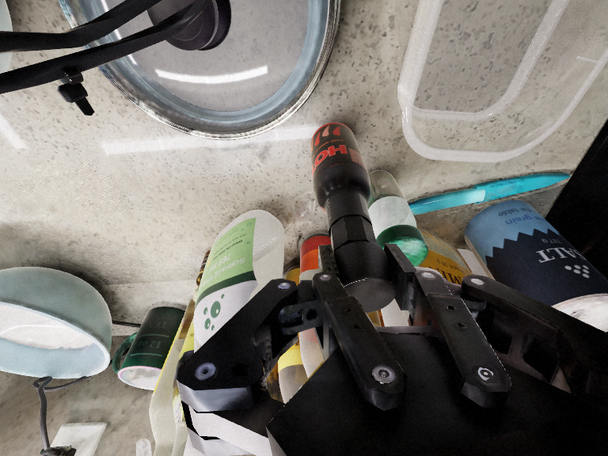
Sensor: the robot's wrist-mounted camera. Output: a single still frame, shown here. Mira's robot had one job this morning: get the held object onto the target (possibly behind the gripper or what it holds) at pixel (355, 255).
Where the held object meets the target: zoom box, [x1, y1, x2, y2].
[300, 200, 410, 310]
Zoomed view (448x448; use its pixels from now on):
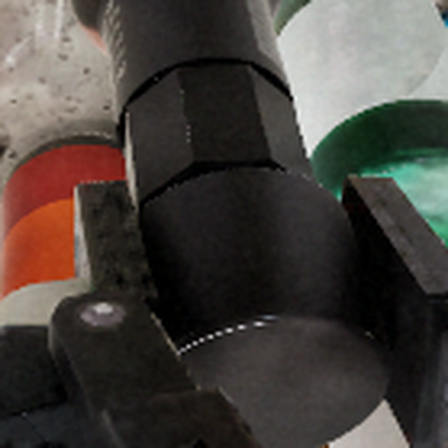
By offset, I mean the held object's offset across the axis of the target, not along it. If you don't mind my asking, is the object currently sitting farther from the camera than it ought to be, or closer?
closer
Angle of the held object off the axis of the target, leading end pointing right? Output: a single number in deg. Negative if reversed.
-1
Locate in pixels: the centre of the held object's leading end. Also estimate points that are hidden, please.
[232, 249]
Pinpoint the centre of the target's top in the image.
[225, 224]
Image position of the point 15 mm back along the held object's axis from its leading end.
[250, 331]
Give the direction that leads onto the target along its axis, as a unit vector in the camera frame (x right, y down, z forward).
[-0.01, -0.66, 0.75]
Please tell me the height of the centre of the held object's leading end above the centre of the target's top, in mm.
6.8 mm
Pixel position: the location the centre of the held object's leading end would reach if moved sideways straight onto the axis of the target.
[232, 258]
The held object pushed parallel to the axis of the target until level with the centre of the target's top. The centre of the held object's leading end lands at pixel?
[225, 216]
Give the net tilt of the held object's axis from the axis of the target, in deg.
1 deg
